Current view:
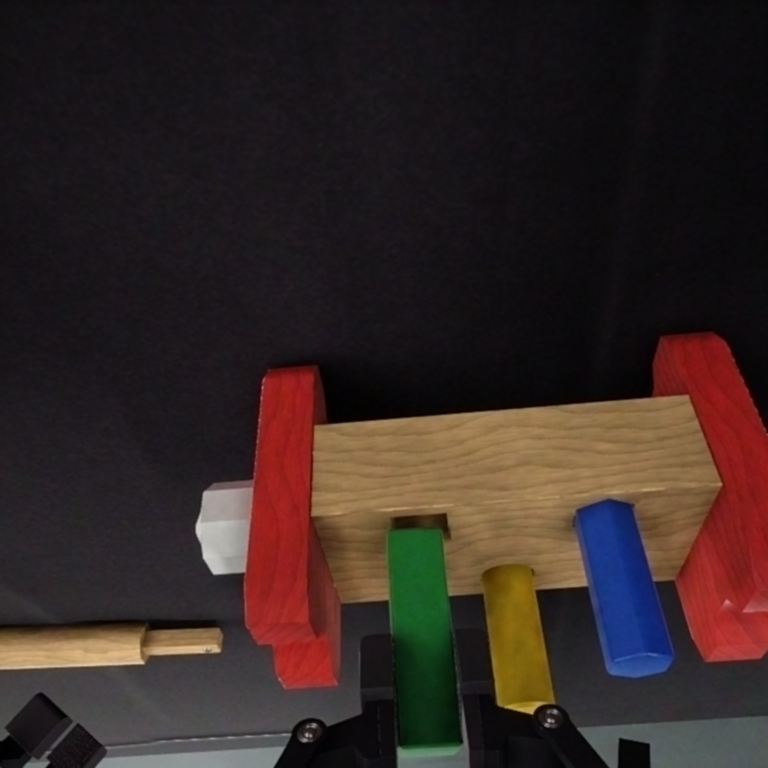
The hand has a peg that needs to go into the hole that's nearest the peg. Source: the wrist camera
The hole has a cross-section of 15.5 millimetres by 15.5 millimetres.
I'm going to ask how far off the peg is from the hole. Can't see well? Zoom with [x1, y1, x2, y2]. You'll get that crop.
[290, 490, 560, 760]
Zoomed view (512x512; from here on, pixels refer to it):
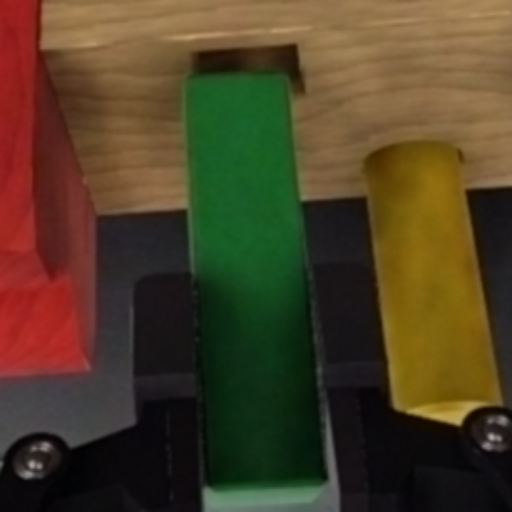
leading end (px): (233, 89)
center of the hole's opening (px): (248, 74)
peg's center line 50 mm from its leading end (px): (262, 462)
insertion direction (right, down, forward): [-0.03, -0.77, 0.64]
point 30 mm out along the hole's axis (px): (263, 278)
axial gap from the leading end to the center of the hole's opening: 1.1 mm
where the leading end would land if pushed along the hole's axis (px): (233, 83)
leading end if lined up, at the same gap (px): (249, 81)
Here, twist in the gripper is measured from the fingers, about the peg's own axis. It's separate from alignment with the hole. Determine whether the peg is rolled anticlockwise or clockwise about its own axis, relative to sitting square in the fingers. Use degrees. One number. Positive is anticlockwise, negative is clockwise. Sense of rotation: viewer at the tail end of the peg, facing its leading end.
-2.7
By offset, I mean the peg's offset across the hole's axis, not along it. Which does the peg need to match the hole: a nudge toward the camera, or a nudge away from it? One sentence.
It needs a nudge toward the camera.
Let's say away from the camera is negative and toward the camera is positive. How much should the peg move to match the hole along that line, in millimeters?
+2.2 mm
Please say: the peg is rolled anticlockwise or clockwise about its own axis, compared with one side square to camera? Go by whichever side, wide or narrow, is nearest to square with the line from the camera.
clockwise
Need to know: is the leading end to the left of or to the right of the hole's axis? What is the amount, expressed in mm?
left, 2.4 mm
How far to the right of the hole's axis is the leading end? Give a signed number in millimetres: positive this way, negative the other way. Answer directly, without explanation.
-2.4
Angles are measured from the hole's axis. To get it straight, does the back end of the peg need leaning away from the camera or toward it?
Toward the camera
